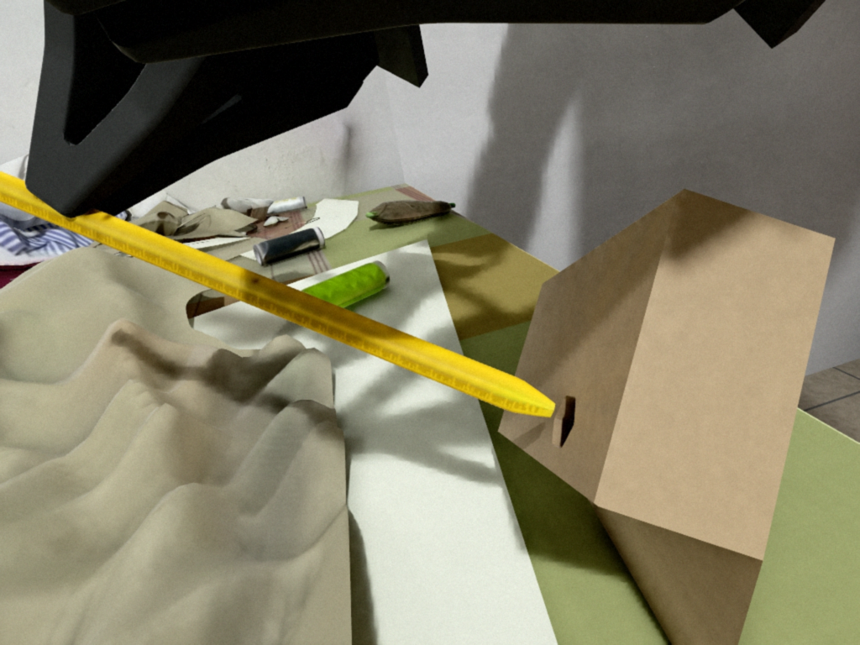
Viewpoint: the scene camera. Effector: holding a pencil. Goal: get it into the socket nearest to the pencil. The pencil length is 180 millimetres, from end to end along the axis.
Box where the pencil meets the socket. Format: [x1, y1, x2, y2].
[430, 320, 630, 520]
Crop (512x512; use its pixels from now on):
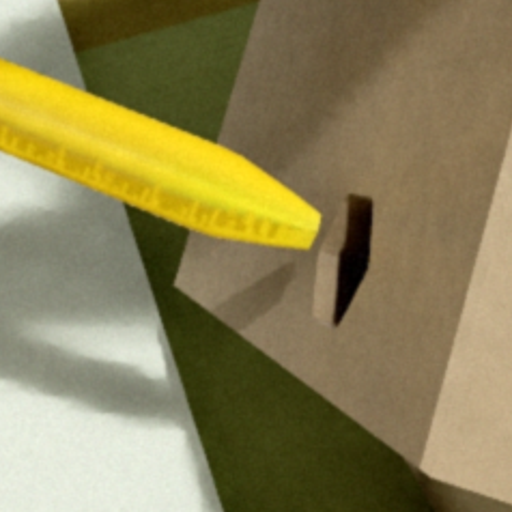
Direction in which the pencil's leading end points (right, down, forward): [0.92, 0.36, -0.14]
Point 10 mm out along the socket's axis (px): [219, 218]
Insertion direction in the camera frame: [0.95, 0.31, 0.00]
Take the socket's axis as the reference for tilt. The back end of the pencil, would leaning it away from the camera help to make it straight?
No
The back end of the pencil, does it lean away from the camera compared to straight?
Yes
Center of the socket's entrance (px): [342, 259]
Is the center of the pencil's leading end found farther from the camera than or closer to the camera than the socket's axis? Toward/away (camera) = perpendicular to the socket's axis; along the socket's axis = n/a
Farther
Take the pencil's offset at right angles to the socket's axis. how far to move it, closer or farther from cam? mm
closer, 2 mm
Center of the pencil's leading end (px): [317, 233]
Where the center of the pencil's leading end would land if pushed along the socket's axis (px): [340, 240]
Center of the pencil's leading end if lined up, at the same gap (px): [318, 251]
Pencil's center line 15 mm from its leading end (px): [139, 161]
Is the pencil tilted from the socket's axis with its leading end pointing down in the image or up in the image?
Down
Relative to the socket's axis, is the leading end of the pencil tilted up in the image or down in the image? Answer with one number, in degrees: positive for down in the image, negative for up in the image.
4
